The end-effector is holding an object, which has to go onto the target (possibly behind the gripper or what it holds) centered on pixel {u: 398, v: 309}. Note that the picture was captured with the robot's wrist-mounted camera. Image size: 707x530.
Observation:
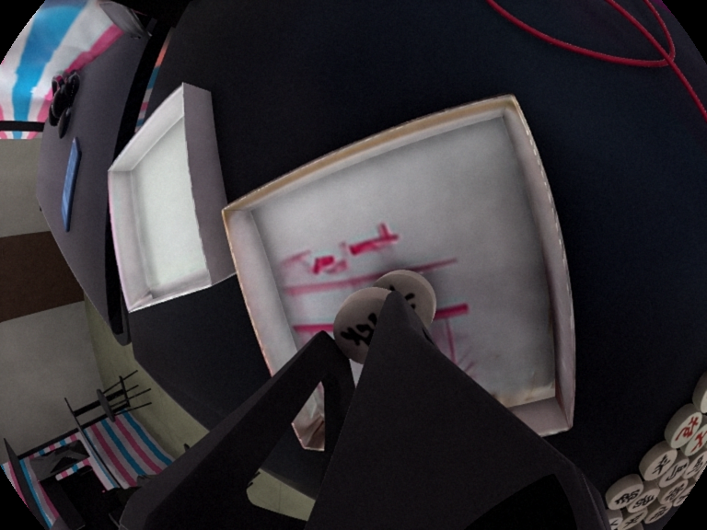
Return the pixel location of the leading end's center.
[375, 320]
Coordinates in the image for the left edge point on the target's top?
[364, 305]
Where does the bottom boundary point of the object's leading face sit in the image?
[374, 351]
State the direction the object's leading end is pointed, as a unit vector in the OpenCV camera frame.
[0.18, -0.27, 0.95]
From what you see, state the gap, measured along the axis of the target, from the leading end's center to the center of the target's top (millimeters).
5.6 mm
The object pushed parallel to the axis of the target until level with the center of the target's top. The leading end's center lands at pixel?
[379, 315]
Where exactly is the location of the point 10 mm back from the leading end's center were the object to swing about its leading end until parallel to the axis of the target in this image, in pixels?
[366, 330]
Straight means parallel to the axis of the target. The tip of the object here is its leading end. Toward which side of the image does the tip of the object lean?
Left
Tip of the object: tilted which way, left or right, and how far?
11° to the left
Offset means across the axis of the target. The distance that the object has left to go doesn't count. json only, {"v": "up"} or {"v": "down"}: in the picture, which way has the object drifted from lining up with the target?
{"v": "down"}
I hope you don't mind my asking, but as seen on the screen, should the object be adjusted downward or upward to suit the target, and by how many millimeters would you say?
Upward, 3.4 mm
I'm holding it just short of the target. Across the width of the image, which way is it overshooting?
To the left.
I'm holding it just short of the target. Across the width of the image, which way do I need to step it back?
To the right.
